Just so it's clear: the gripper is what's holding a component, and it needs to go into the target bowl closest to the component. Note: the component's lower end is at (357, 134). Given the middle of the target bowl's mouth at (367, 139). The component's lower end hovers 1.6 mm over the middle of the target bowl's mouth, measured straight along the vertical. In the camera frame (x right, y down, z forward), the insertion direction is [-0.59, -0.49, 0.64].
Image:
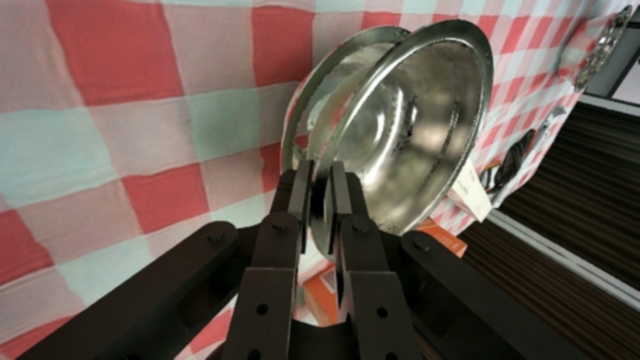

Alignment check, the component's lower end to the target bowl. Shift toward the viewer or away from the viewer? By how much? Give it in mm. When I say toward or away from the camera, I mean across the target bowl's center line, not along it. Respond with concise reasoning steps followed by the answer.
Leading end at (357, 134), target bowl at (367, 139)
Gap along the axis ≈ 1.6 mm
Pushed straight in, it lands at (355, 133)
Its miss has a component of 12.9 px toward the viewer
Scale that way ≈ 0.93 px/mm
Offset = 12.9 / 0.93 = 13.9 mm
Answer: away, 13.9 mm

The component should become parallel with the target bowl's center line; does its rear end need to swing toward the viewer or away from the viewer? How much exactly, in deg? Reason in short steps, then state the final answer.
If it were straight, the component would be seen about 51° from end-on
It's seen about 51° from end-on
Its rear end leans 51 - 51 = 0°
Answer: 0 deg

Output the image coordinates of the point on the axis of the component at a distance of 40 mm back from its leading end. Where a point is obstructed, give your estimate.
(408, 161)

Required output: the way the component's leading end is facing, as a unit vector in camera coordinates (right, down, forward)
[-0.59, -0.48, 0.65]

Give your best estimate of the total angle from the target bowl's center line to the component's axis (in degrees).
1 deg
